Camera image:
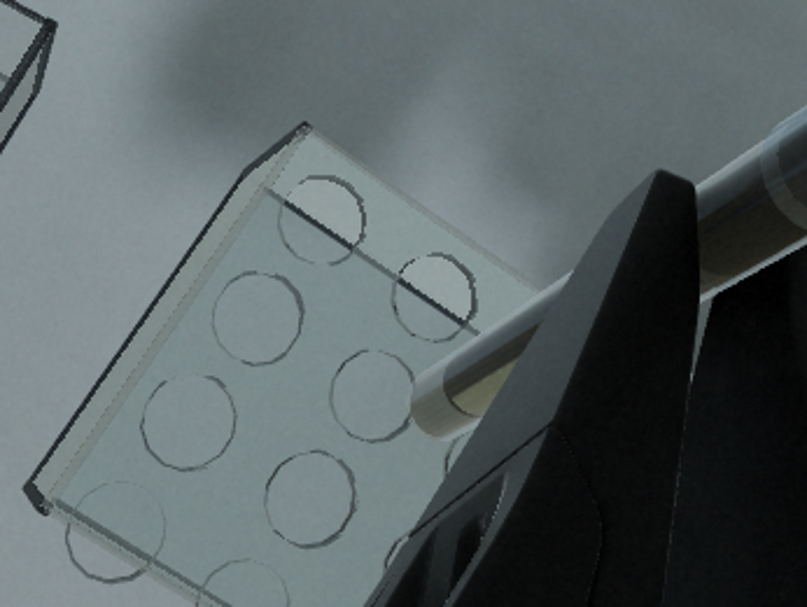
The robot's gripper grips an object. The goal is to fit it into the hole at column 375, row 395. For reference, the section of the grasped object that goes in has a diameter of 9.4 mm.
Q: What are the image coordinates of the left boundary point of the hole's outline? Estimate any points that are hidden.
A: (331, 395)

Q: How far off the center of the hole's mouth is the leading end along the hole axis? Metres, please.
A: Hard to tell from nearly end-on: roughly 0.0000 to 0.0160 m. A side view would settle it.

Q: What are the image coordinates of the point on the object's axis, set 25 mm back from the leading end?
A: (517, 357)

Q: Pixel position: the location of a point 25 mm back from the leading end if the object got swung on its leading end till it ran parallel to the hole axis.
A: (499, 405)

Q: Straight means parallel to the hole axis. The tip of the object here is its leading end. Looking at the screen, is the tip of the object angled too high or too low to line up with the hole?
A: Too low

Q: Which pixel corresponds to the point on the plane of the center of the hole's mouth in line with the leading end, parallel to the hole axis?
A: (428, 405)

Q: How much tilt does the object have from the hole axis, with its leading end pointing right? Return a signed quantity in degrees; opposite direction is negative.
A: -5

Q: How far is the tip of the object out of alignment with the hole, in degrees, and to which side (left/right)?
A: 5 degrees, left

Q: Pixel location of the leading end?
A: (439, 405)

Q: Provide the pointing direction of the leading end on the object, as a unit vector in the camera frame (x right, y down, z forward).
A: [-0.42, 0.41, 0.81]

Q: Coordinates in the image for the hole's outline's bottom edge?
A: (374, 440)

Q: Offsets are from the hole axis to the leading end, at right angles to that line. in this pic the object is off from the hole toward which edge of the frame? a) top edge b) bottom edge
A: b

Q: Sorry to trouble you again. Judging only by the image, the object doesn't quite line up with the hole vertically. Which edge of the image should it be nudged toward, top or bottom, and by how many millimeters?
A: Top, 1.4 mm

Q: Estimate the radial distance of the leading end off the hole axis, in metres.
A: 0.0075 m
